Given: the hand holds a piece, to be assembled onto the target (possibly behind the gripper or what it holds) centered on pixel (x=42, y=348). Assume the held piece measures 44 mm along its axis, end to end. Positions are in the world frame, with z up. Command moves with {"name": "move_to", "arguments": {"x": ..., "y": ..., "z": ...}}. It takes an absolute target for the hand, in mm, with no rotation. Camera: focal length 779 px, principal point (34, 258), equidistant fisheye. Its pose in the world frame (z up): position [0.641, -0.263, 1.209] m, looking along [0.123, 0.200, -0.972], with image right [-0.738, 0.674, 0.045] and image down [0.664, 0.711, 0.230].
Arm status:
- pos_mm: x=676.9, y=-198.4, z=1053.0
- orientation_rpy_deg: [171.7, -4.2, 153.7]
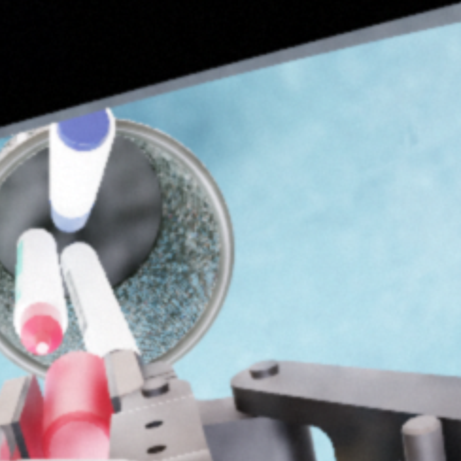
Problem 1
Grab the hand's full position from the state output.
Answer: x=676.9, y=-198.4, z=1053.0

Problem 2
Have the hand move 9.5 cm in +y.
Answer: {"name": "move_to", "arguments": {"x": 676.9, "y": -103.4, "z": 1053.0}}
